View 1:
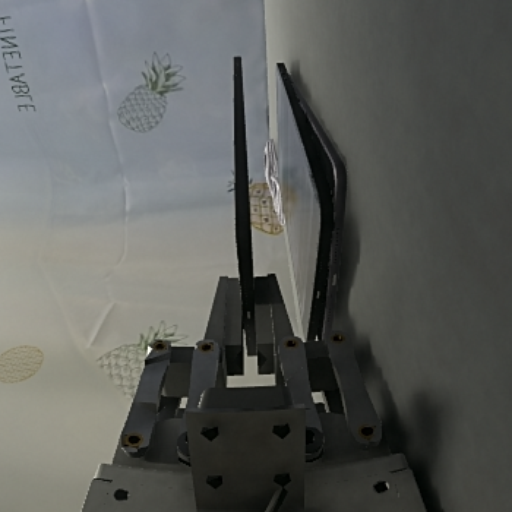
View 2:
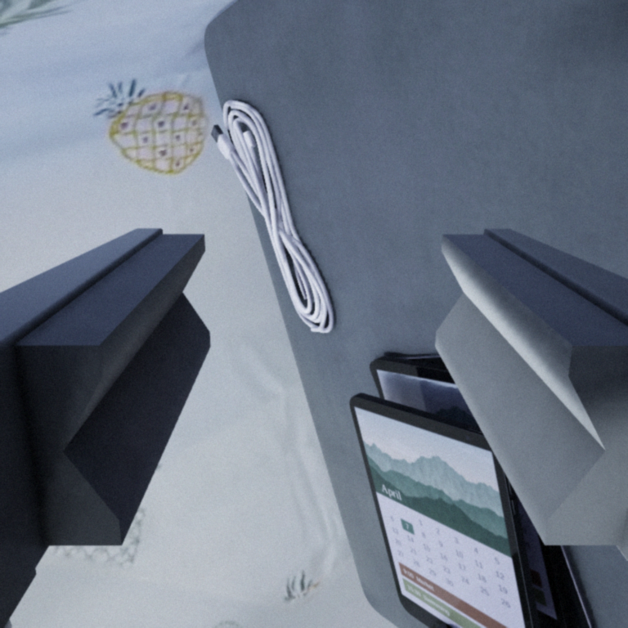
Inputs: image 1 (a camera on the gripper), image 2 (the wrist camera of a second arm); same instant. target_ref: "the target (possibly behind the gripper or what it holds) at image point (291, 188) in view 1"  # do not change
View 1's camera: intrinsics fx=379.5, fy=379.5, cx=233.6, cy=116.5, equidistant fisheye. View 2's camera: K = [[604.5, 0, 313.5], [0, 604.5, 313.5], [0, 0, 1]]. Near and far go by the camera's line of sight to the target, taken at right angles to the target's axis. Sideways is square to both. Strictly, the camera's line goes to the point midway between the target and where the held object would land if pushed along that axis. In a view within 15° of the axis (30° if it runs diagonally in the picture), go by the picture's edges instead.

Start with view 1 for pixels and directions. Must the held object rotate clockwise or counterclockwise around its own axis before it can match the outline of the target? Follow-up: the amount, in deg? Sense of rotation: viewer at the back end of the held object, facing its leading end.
2.7° counterclockwise
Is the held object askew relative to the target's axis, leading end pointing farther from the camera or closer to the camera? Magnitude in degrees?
0.0°
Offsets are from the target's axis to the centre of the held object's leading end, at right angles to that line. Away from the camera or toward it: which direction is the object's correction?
Away from the camera.
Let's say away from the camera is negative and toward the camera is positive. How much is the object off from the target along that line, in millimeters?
+16.5 mm
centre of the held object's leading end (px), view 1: [249, 192]
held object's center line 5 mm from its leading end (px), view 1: [242, 192]
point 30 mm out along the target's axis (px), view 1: [250, 191]
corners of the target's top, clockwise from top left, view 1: [275, 58], [322, 207], [305, 348], [278, 180]
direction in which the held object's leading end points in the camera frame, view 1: [1.00, -0.06, -0.03]
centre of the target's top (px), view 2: [461, 491]
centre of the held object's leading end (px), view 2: [446, 535]
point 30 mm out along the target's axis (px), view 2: [432, 513]
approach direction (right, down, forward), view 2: [0.78, -0.36, 0.50]
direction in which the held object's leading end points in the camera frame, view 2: [0.78, -0.35, 0.52]
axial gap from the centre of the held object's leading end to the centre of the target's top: 31.1 mm
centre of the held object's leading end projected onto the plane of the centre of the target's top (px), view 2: [476, 511]
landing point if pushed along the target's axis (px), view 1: [293, 189]
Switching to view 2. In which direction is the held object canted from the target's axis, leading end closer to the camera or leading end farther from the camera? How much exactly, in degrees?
0.8° farther
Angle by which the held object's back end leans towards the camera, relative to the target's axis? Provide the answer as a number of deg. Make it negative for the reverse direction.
0.8
